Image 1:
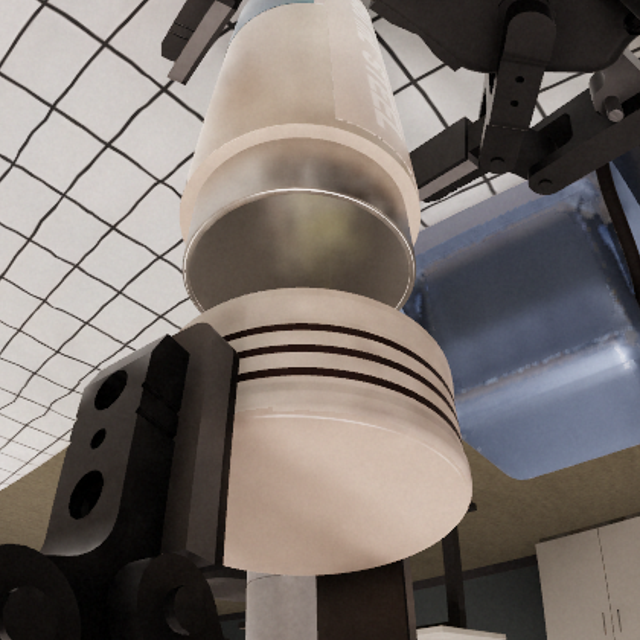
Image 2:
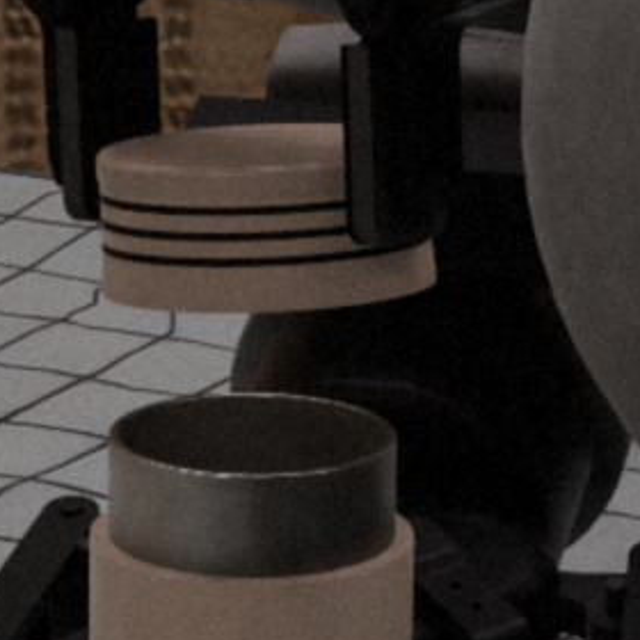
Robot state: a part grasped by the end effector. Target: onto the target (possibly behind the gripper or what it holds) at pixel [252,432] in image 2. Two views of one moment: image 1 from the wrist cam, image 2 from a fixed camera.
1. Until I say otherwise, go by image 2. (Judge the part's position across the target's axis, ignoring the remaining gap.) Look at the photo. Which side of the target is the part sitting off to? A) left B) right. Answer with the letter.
B
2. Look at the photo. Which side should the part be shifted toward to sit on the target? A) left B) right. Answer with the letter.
A
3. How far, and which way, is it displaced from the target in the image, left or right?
2.9 mm right
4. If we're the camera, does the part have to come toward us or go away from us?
away from us
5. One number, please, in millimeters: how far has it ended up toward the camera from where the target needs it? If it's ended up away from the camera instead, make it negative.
+4.9 mm
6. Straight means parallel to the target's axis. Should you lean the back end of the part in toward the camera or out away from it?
toward
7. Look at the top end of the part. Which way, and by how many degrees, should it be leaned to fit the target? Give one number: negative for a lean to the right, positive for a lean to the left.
-3°
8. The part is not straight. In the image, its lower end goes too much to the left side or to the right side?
right
